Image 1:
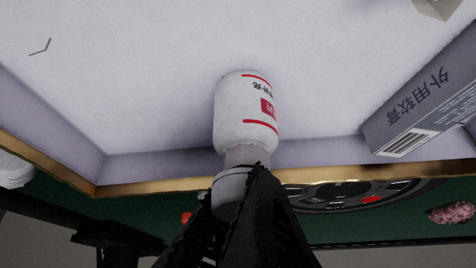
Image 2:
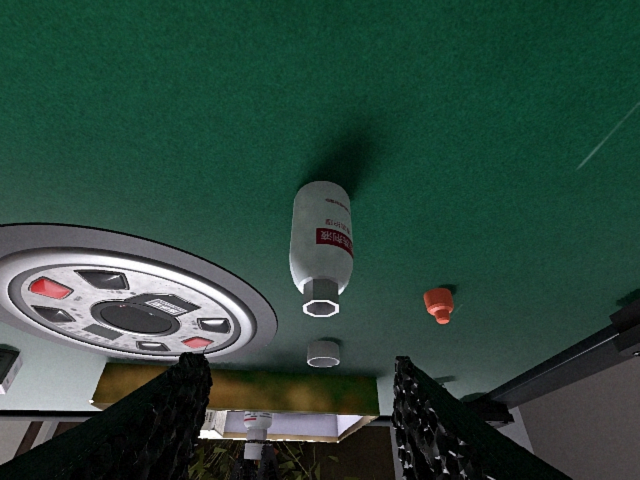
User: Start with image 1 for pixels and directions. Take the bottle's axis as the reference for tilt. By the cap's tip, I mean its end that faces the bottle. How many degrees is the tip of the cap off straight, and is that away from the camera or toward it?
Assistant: 5°, away from the camera
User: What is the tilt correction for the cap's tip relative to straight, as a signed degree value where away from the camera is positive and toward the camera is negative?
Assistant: -5°
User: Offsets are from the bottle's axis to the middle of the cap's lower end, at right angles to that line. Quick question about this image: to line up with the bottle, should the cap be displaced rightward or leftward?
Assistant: It should be displaced rightward.
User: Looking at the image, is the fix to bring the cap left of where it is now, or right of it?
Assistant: The fix is to bring it right.
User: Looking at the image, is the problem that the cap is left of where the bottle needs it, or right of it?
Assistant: It's left of it.
